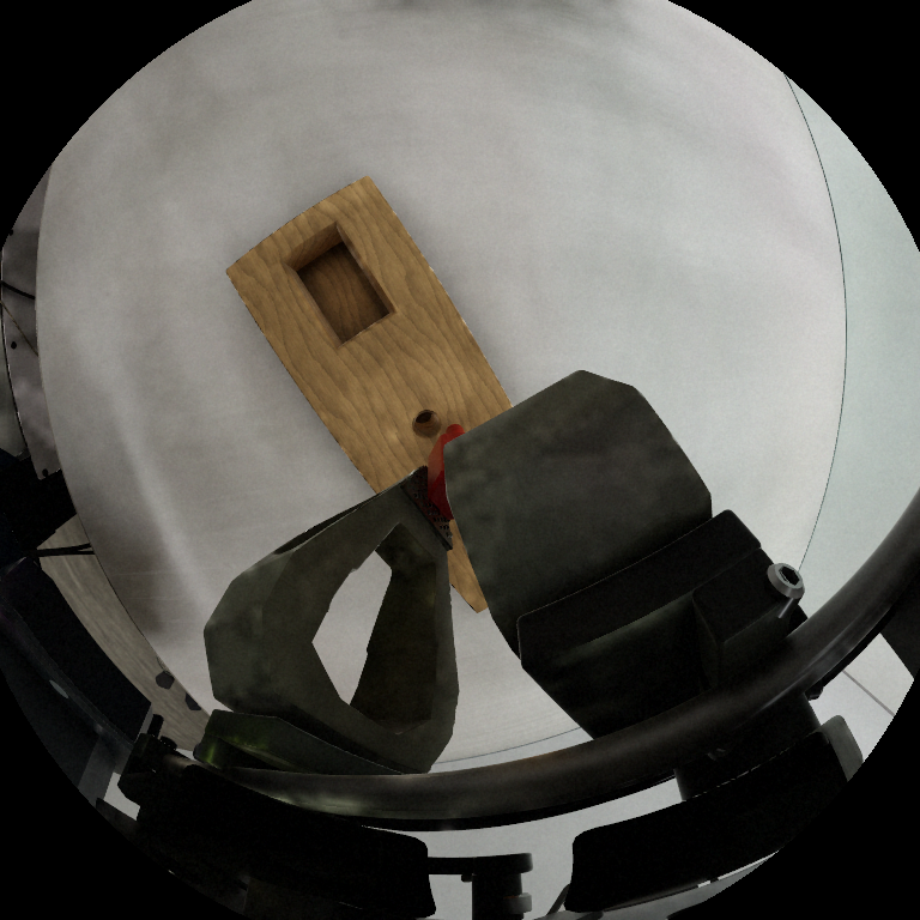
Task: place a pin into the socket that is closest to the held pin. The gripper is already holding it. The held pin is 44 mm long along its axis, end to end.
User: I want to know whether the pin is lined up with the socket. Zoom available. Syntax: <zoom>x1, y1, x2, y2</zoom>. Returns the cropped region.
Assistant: <zoom>390, 360, 510, 480</zoom>
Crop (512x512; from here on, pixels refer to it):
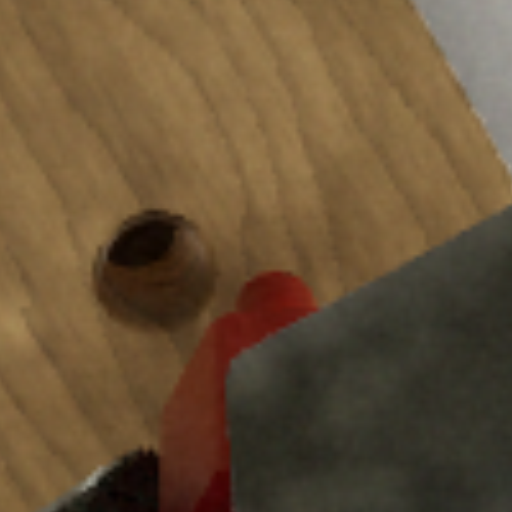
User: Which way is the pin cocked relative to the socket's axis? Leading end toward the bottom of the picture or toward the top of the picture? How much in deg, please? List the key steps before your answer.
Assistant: Leading end at (271, 285)
10 mm back along its center line: (278, 335)
If it were straight, that would be at (293, 312)
The difference has a component of 23.1 px toward the bottom of the picture
At about 11.94 px/mm, that's 23.1 / 11.94 = 1.9 mm
Its back end leans asin(1.9 / 10) = 11° that way, so its leading end points toward the top of the picture
Final answer: up, 11°
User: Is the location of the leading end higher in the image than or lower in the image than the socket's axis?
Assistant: lower
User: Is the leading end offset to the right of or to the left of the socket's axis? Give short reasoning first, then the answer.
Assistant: Leading end at (271, 285), socket at (155, 273)
Gap along the axis ≈ 1.7 mm
Pushed straight in, it lands at (268, 280)
Its miss has a component of 113.1 px to the right
Scale that way ≈ 11.31 px/mm
Offset = 113.1 / 11.31 = 10.0 mm
Final answer: right
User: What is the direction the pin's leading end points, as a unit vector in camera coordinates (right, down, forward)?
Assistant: [-0.07, -0.49, 0.87]
